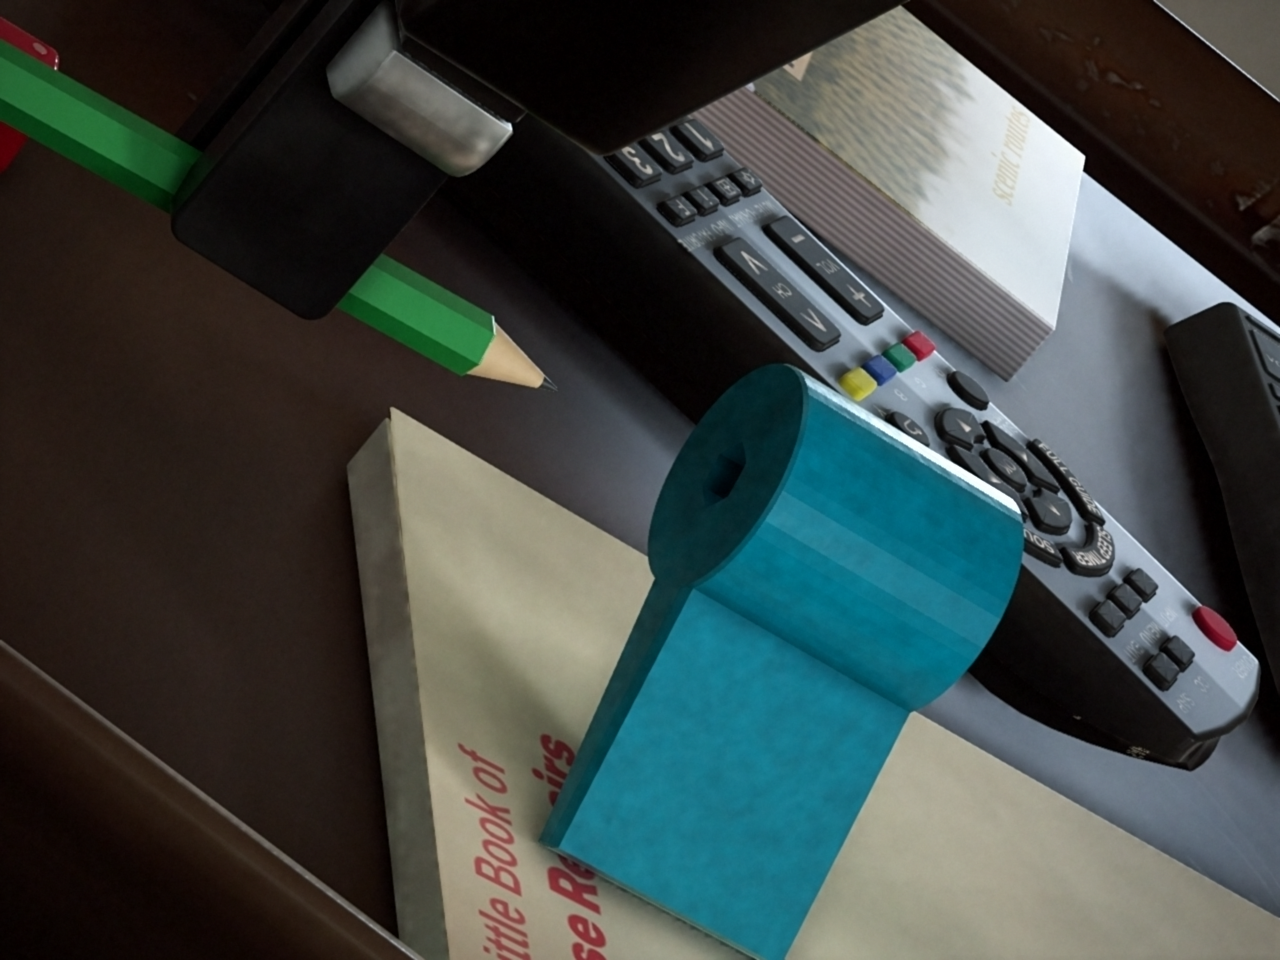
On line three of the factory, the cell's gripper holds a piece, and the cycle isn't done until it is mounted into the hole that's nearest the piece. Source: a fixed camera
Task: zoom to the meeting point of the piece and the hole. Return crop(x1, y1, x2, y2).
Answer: crop(400, 100, 950, 650)
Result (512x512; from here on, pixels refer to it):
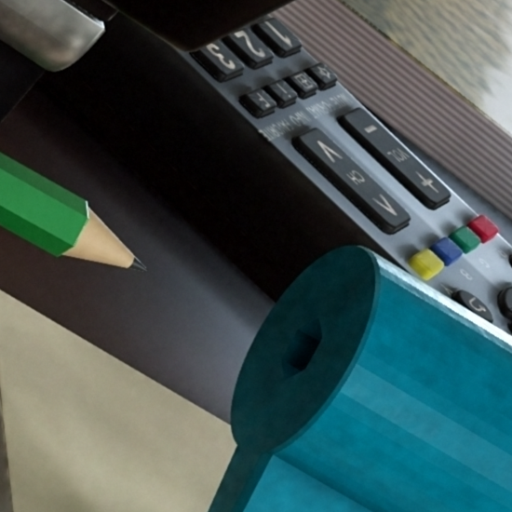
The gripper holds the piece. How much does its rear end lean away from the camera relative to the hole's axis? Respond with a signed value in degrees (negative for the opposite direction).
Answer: 0
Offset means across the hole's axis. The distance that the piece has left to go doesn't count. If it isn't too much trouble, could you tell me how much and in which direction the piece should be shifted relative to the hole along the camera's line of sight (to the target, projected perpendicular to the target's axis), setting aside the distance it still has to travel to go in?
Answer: 0.9 mm toward the camera
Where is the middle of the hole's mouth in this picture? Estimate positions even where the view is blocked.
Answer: (301, 348)
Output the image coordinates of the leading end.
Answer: (146, 270)
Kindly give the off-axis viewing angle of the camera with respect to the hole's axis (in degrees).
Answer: 66
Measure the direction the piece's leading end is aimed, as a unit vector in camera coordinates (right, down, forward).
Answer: [0.80, 0.45, 0.39]
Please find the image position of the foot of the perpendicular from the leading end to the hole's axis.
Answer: (154, 262)
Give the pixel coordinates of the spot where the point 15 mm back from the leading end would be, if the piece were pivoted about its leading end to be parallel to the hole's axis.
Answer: (48, 213)
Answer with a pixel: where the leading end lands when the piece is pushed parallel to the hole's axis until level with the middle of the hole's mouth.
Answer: (293, 357)
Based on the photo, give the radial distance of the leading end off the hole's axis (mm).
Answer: 1.7
